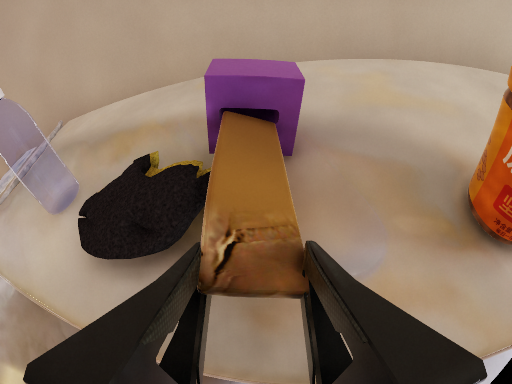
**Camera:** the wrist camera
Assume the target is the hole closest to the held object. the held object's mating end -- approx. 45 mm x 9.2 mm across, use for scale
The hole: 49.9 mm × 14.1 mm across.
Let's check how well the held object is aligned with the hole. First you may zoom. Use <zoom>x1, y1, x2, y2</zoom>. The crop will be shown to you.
<zoom>130, 50, 400, 320</zoom>
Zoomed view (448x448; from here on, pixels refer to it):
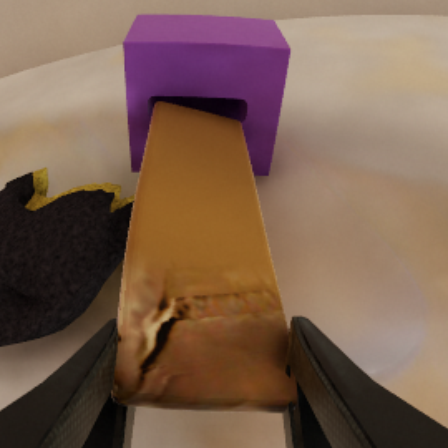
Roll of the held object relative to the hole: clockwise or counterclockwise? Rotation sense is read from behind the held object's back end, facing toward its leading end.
clockwise
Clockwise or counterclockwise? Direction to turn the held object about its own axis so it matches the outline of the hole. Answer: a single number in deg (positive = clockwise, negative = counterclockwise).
-13.9
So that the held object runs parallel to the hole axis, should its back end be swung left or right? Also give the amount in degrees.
left, 1.3°
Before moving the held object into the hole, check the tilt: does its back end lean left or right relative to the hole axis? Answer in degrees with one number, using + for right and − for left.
1.3
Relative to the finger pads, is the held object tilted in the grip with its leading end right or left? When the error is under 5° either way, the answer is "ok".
ok
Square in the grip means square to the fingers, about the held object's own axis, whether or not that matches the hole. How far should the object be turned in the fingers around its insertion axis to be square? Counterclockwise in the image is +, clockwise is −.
17.4°
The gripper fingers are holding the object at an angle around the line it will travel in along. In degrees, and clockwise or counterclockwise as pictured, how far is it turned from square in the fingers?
17.4 degrees, clockwise
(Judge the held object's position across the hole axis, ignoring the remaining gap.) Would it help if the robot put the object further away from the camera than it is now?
No
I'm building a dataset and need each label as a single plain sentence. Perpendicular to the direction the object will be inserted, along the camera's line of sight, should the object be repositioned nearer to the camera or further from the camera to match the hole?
It should be repositioned nearer to the camera.
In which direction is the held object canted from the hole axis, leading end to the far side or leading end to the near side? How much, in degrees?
far side, 4.4°
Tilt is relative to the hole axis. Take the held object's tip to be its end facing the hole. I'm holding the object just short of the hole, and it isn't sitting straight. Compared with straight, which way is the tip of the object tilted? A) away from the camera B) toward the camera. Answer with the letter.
A
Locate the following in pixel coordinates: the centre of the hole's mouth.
(197, 109)
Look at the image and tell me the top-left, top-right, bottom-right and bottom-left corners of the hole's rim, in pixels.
(147, 95), (248, 99), (245, 123), (148, 120)
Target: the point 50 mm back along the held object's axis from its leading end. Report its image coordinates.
(200, 169)
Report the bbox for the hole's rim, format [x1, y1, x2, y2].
[147, 95, 248, 123]
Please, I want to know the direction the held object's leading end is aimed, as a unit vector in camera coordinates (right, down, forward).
[-0.04, -0.67, 0.74]
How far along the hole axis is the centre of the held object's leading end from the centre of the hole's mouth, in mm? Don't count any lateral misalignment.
2.2 mm
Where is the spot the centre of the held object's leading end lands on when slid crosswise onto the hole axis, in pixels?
(197, 111)
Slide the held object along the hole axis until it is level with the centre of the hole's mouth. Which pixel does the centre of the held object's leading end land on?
(197, 114)
